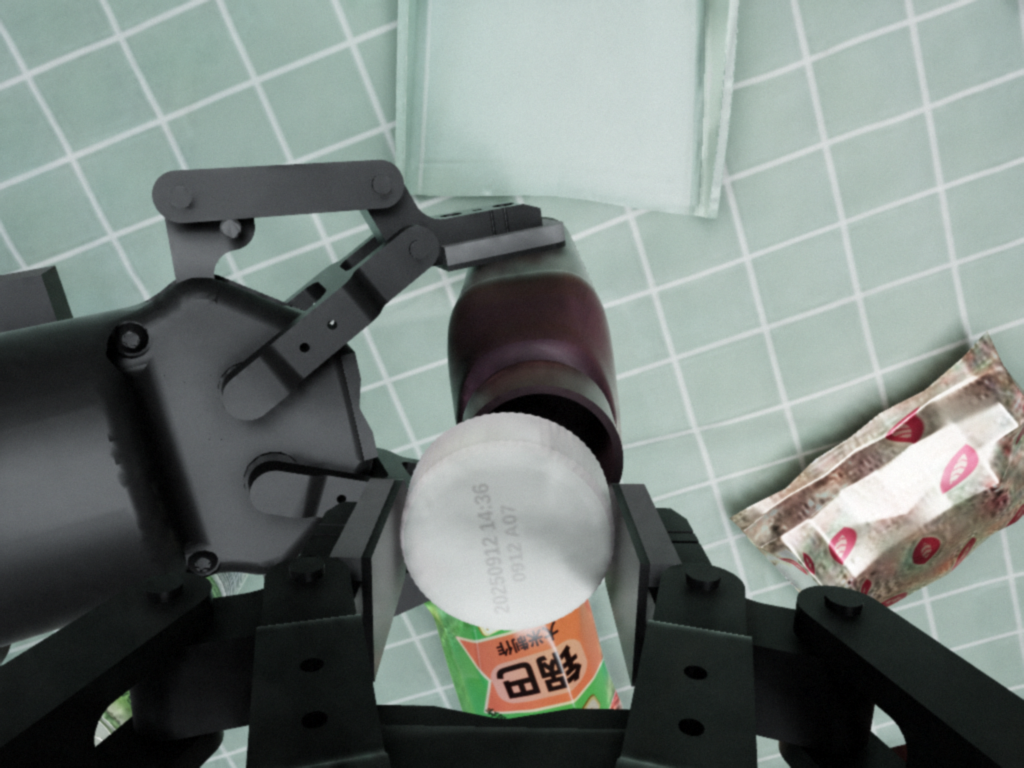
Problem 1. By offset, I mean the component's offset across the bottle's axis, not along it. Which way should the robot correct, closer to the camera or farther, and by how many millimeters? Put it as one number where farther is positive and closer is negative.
-7.2 mm

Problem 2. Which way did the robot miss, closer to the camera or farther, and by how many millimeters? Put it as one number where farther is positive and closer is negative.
+7.2 mm

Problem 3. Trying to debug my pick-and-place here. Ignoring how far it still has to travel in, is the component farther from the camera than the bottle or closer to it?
Farther

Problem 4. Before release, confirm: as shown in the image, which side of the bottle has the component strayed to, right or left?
Left

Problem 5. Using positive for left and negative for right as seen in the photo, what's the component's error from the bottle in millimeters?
+6.8 mm

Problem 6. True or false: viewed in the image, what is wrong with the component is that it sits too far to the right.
False

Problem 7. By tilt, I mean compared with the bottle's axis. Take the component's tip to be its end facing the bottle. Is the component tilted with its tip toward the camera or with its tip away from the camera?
It's tilted 2° with its tip toward the camera.

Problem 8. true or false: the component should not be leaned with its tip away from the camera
false

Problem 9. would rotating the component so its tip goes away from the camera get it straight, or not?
yes
